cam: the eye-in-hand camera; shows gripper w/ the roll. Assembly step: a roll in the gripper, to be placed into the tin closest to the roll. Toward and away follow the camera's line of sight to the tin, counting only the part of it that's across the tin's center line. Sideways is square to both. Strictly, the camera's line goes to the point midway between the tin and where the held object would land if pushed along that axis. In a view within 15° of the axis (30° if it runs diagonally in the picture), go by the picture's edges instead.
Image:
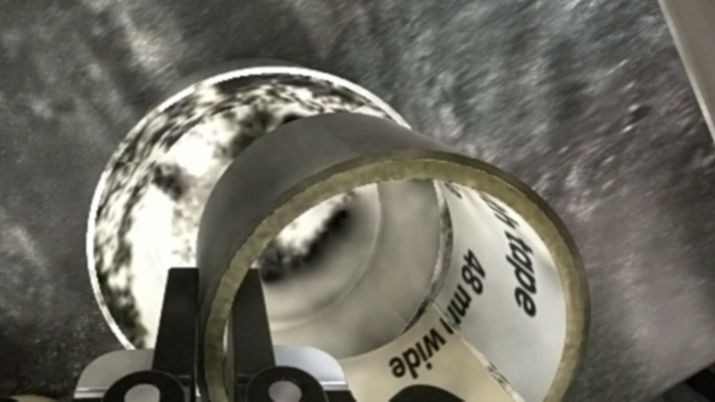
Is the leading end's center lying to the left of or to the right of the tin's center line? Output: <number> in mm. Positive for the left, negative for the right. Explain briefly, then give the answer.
Leading end at (336, 250), tin at (273, 248)
Gap along the axis ≈ 7.4 mm
Pushed straight in, it lands at (330, 240)
Its miss has a component of 56.0 px to the right
Scale that way ≈ 3.05 px/mm
Offset = 56.0 / 3.05 = 18.4 mm
Answer: -18.4
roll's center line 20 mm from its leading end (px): (356, 281)
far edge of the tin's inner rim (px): (335, 383)
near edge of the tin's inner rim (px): (198, 89)
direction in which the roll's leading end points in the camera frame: [-0.10, -0.20, 0.98]
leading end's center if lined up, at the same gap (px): (276, 259)
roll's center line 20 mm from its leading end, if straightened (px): (355, 282)
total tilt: 1°
